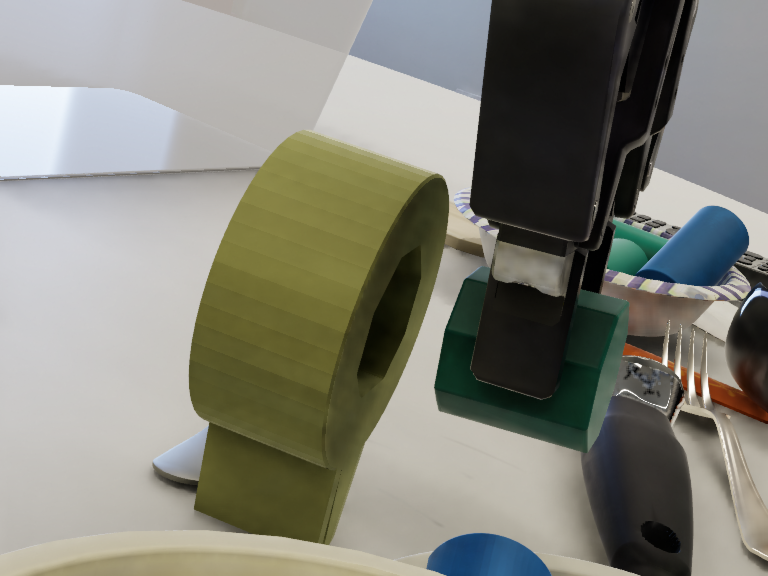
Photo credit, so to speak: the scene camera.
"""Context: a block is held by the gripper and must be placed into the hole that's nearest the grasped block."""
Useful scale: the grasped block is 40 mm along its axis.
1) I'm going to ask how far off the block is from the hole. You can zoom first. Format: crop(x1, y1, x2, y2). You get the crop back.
crop(250, 90, 660, 500)
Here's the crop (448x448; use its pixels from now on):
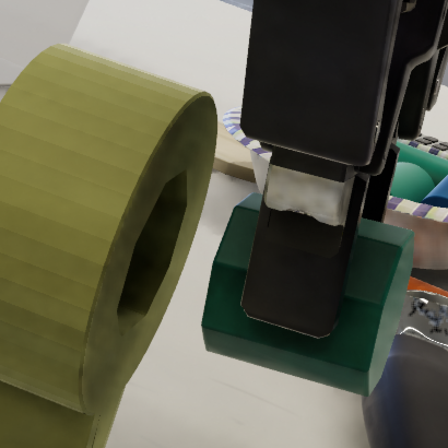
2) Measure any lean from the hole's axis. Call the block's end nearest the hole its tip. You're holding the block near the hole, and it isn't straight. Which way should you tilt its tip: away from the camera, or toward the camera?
toward
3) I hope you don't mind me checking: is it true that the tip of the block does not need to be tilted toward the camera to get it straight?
No
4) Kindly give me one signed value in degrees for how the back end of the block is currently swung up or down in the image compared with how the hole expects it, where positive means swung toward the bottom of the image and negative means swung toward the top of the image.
-5.2°
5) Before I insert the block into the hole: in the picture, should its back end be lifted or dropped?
Dropped
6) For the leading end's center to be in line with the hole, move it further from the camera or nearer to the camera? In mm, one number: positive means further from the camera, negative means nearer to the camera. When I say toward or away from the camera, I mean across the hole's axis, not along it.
0.6
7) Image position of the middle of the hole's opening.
[153, 255]
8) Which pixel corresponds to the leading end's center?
[227, 273]
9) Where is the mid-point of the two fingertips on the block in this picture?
[307, 307]
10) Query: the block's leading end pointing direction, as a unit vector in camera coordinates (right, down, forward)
[-0.93, -0.24, 0.26]
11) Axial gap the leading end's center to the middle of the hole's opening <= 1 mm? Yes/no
no
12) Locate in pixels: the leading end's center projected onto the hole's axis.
[224, 281]
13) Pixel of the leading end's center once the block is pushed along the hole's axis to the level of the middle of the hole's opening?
[156, 246]
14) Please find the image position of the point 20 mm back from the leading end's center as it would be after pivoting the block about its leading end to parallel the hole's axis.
[306, 302]
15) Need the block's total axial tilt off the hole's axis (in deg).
5.6
